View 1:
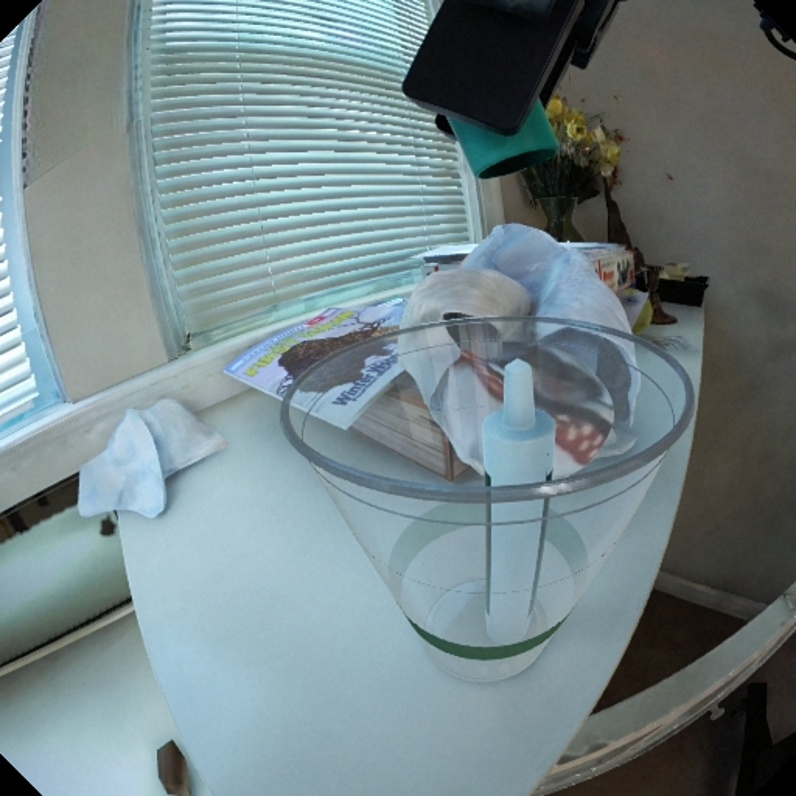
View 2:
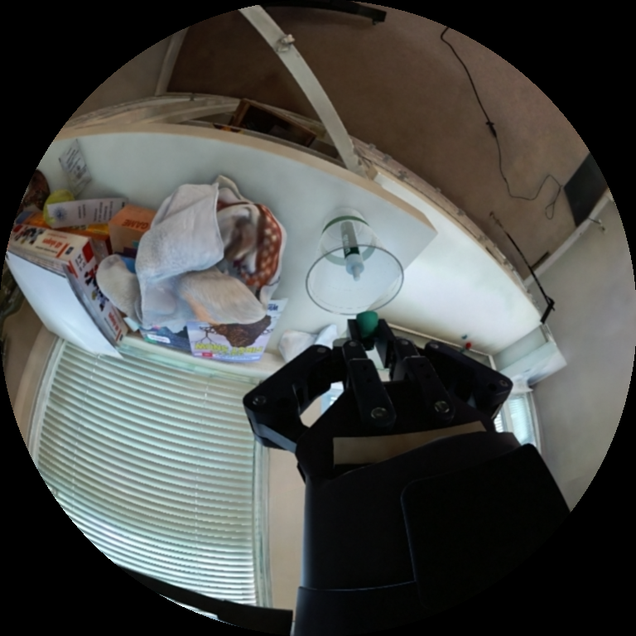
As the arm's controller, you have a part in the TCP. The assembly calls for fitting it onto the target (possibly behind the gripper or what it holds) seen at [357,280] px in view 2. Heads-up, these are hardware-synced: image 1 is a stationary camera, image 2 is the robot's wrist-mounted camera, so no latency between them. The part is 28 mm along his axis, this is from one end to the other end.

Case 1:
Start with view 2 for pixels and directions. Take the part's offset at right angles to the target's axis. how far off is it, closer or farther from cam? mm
closer, 3 mm
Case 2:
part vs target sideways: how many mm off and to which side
3 mm, right
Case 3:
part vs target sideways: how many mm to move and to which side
3 mm, left
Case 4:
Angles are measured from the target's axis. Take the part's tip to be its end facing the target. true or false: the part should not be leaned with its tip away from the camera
false
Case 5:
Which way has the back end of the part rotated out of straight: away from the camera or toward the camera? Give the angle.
Away from the camera, 12°
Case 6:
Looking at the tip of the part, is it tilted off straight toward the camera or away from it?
Toward
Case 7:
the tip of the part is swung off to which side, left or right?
right
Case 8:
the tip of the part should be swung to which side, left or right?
left
